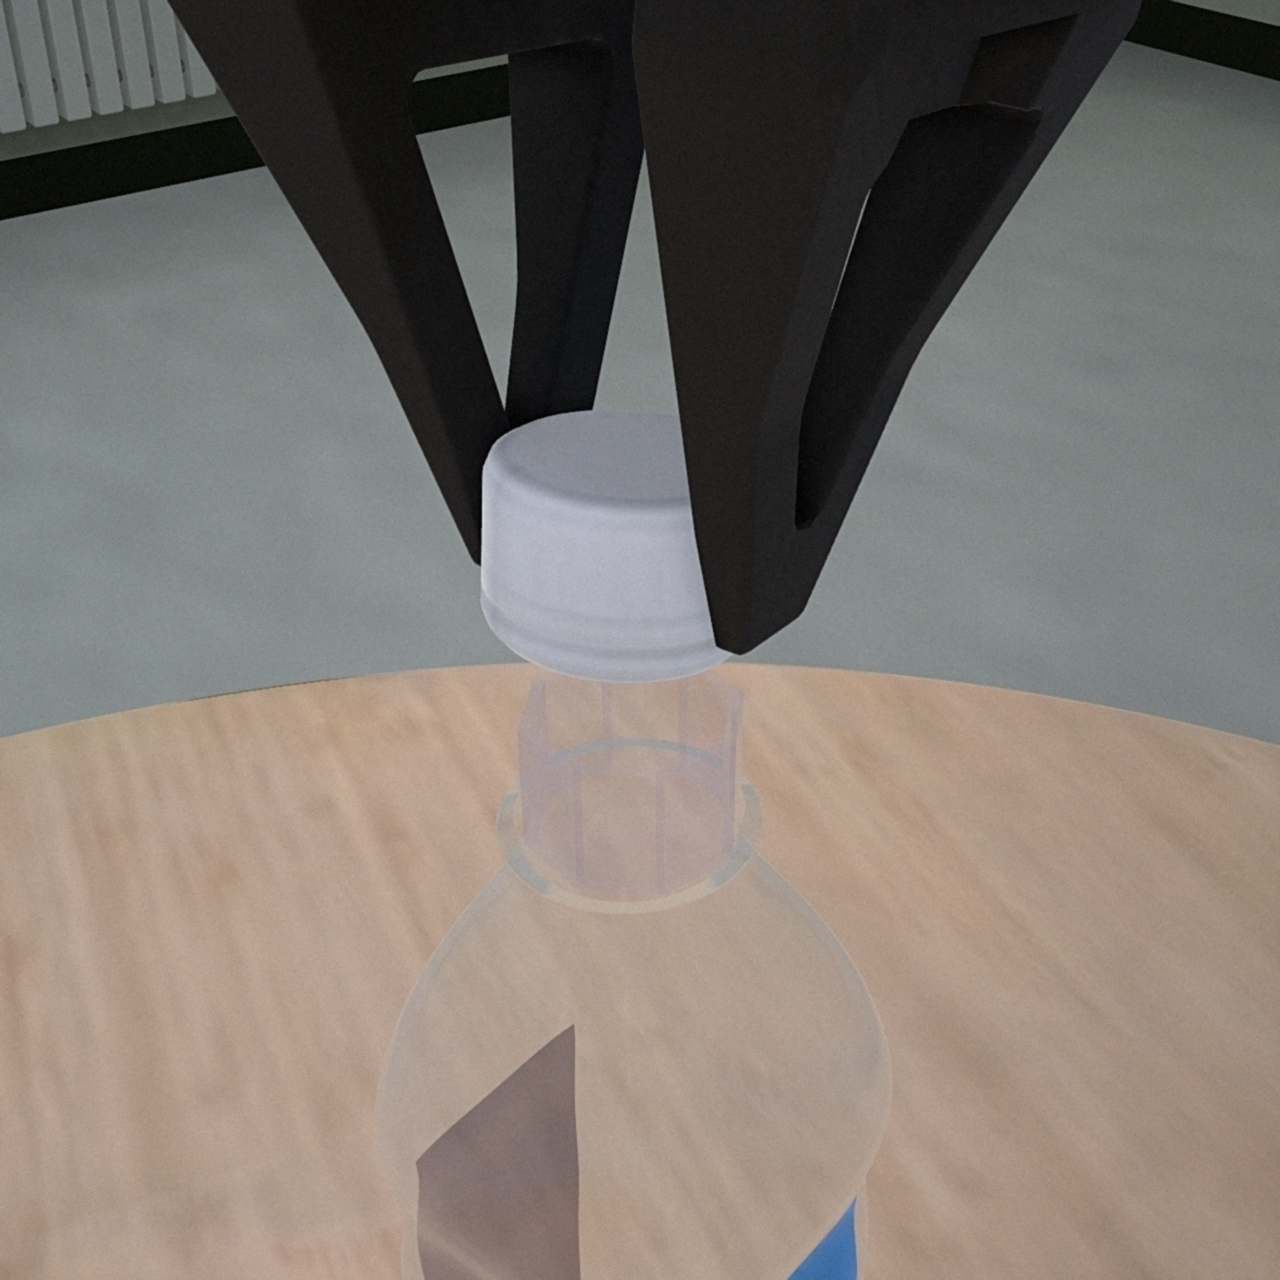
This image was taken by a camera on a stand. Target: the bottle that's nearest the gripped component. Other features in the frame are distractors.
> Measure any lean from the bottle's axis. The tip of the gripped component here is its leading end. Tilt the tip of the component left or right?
Right
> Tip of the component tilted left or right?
Left
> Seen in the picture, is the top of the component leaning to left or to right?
right
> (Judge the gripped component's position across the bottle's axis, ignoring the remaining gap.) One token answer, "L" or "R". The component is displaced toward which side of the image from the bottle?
L
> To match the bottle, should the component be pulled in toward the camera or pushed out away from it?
Pulled in
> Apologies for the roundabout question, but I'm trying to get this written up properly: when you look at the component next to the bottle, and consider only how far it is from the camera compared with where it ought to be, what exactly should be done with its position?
Move it closer to the camera
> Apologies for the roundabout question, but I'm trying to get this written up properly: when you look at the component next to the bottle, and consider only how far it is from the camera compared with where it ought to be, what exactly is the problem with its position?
It's too far from the camera
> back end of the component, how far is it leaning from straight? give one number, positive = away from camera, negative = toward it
+5°
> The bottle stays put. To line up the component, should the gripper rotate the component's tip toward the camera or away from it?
Rotate the tip 5° away from the camera.
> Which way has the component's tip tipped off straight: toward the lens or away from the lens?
Toward the lens, by 5°.
